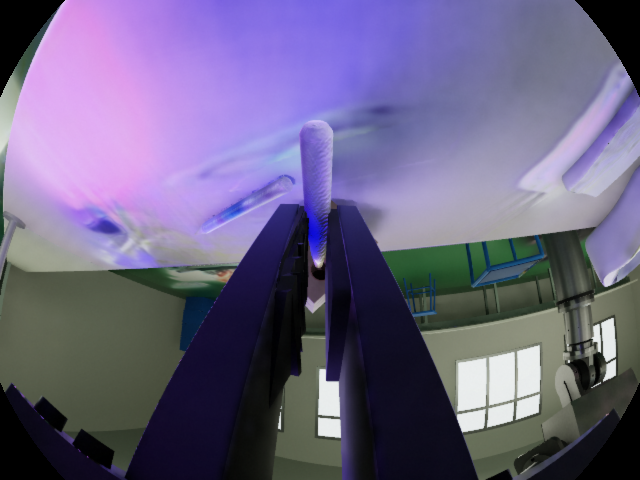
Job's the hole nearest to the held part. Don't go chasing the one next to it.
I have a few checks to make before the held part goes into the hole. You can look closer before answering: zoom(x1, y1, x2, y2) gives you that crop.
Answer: zoom(260, 200, 360, 300)
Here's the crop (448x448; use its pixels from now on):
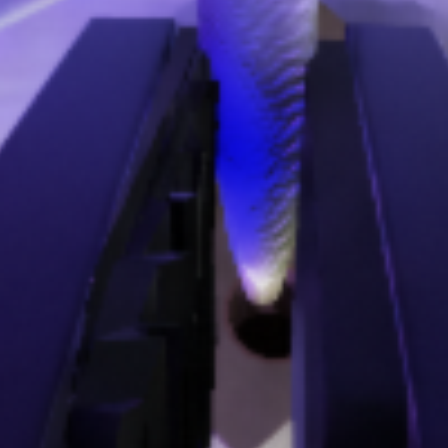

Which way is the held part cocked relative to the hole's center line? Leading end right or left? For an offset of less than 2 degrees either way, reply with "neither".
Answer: Right

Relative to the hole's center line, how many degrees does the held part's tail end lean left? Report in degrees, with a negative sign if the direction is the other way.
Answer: 5

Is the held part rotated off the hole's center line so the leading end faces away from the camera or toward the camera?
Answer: Toward

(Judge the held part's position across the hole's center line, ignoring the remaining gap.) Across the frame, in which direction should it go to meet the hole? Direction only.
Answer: right

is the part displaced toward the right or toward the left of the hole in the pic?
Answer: toward the left

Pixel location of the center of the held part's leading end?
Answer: (263, 292)

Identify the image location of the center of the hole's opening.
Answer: (276, 312)

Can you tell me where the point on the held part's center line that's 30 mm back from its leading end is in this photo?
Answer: (260, 83)

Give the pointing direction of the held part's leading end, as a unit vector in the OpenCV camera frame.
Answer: [0.00, 0.59, 0.80]

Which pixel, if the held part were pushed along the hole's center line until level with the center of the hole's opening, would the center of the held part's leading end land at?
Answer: (259, 319)

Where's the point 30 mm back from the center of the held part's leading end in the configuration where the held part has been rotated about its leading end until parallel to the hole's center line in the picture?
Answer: (281, 156)
